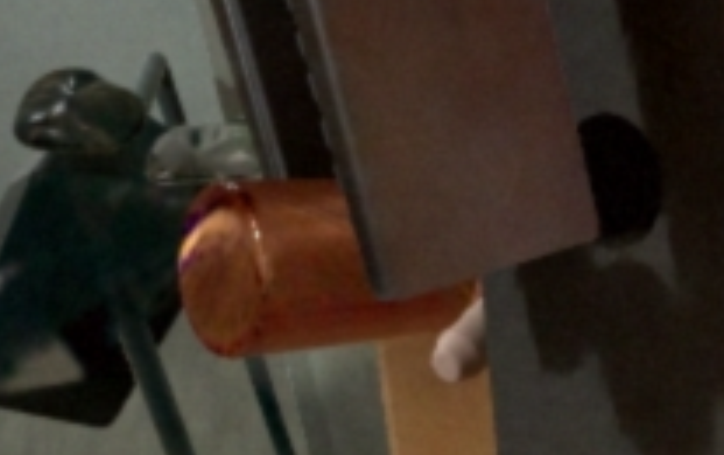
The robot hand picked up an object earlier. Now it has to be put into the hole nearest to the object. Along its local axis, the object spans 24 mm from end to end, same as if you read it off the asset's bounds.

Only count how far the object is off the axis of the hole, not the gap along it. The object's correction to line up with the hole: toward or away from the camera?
Toward

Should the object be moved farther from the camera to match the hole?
No

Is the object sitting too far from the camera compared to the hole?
Yes

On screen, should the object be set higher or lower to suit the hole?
higher

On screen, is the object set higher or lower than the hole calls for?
lower

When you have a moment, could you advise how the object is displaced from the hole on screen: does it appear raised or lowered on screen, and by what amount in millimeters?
Lowered, 4 mm

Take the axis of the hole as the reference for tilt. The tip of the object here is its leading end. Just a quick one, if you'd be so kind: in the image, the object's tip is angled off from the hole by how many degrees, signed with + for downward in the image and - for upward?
+8°

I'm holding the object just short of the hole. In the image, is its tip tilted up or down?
Down
